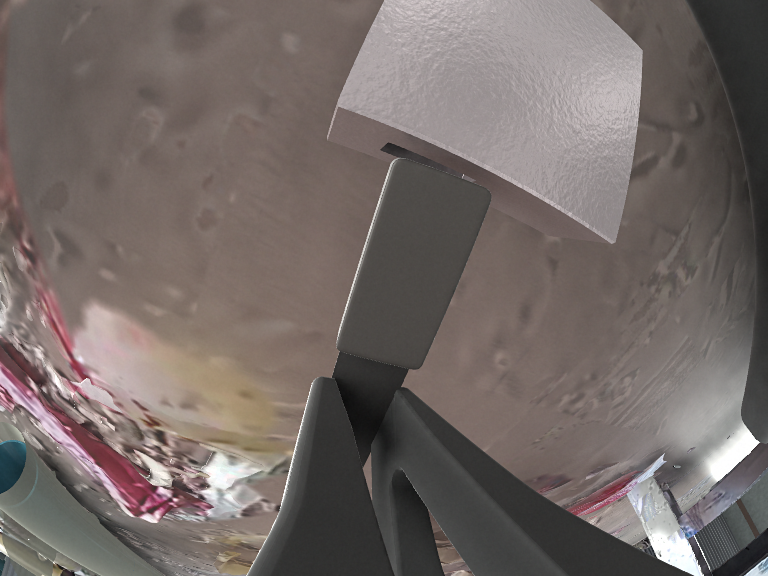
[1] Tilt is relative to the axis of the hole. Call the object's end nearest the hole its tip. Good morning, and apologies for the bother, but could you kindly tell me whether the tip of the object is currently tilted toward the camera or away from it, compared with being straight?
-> Toward

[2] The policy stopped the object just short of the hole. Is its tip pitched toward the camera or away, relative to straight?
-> Its tip is pitched toward the camera.

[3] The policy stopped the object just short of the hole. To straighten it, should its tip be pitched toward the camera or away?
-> Its tip should be pitched away from the camera.

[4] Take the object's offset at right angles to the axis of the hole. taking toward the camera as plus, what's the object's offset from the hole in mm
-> +7.0 mm

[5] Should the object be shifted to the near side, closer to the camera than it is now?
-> No

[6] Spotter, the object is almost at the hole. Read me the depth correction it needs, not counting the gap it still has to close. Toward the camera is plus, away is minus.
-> -7.0 mm

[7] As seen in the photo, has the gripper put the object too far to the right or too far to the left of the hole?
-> It has put it too far to the right.

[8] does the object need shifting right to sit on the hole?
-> no
